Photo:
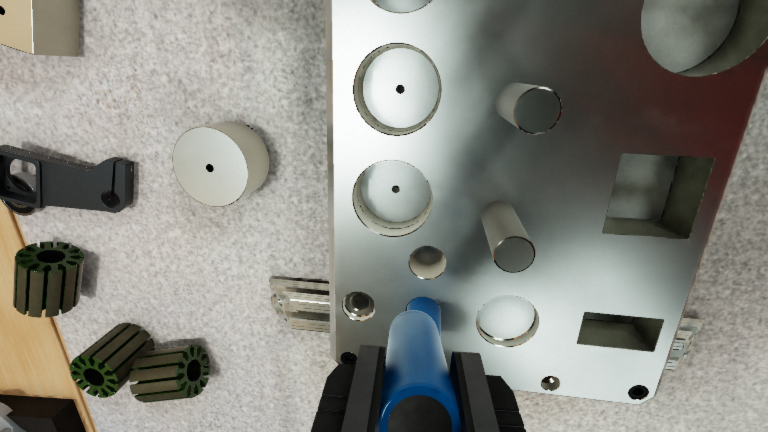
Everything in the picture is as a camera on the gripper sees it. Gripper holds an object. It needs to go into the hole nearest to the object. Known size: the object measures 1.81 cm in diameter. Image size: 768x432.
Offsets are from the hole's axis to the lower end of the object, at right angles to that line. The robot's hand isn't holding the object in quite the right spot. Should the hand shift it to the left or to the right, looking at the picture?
It should shift it to the right.
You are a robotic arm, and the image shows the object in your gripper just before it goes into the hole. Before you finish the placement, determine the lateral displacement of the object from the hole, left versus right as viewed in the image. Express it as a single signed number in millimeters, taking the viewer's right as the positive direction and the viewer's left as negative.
-3.3 mm
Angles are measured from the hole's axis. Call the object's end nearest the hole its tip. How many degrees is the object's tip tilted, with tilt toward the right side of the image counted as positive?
-3.4°
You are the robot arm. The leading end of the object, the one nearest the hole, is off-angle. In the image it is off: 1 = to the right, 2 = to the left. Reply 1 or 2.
2
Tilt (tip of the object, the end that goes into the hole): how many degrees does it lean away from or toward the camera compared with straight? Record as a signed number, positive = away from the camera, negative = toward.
18.8°
